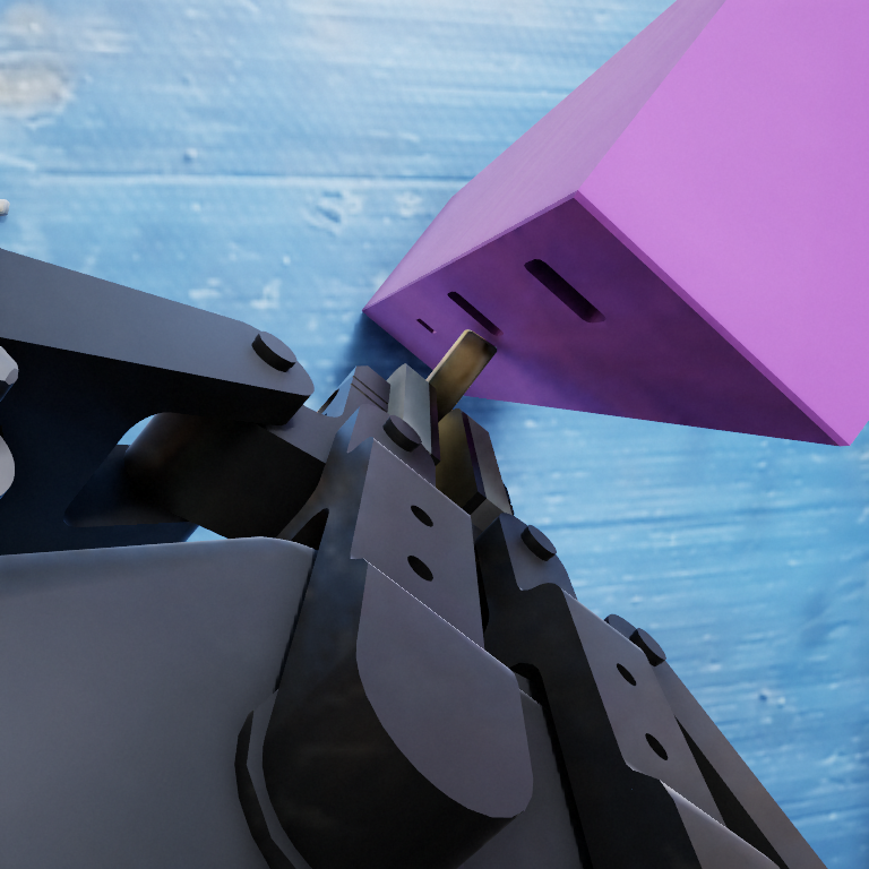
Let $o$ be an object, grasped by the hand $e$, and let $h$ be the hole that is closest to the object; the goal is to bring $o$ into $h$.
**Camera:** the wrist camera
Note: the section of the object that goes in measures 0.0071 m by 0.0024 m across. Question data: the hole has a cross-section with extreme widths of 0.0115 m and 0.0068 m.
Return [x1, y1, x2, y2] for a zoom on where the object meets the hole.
[410, 260, 570, 420]
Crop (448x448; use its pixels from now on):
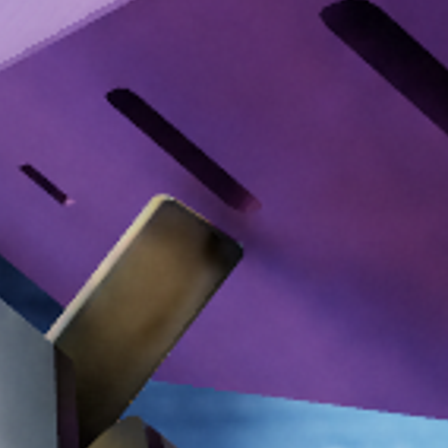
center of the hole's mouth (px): [183, 151]
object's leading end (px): [207, 215]
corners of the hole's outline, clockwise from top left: [99, 95], [125, 84], [269, 208], [236, 213]
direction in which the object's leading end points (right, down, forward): [0.61, -0.79, 0.08]
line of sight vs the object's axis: 78°
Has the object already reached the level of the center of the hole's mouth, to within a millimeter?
yes
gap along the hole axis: 0.5 mm
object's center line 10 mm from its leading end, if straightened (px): [114, 336]
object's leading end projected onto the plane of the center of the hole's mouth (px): [212, 209]
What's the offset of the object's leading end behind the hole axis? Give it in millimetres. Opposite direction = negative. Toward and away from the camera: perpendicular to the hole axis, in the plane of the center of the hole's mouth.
8.3
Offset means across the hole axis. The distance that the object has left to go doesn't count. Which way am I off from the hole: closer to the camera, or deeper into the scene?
Deeper into the scene.
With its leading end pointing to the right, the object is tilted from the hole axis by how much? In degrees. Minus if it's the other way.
0
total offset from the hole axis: 9.1 mm
